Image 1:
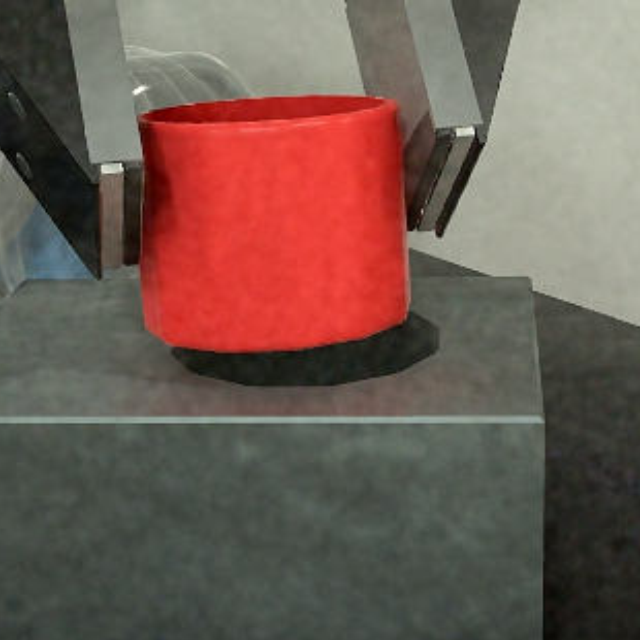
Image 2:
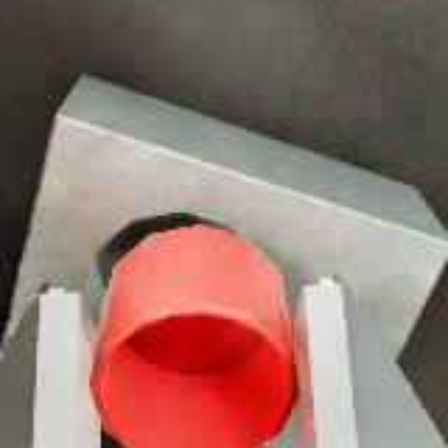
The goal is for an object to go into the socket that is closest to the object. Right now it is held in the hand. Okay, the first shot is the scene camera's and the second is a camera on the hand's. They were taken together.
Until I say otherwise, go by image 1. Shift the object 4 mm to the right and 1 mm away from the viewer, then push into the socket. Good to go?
Not yet. Swing the object's tail end 4° toward the viewer, pivoting on its leading end. Then make that move, and guide it straight in.
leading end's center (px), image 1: (280, 321)
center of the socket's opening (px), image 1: (307, 340)
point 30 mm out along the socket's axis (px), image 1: (297, 121)
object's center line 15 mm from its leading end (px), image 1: (271, 211)
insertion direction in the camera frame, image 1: [0.02, 0.94, 0.34]
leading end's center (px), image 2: (196, 304)
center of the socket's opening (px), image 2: (178, 298)
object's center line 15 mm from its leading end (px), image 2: (196, 346)
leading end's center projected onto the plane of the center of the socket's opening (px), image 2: (196, 297)
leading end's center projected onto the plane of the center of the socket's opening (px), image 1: (281, 343)
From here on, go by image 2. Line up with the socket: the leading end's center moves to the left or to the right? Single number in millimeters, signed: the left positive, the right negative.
4
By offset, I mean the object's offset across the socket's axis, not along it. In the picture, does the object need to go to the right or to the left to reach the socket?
It needs to go to the left.
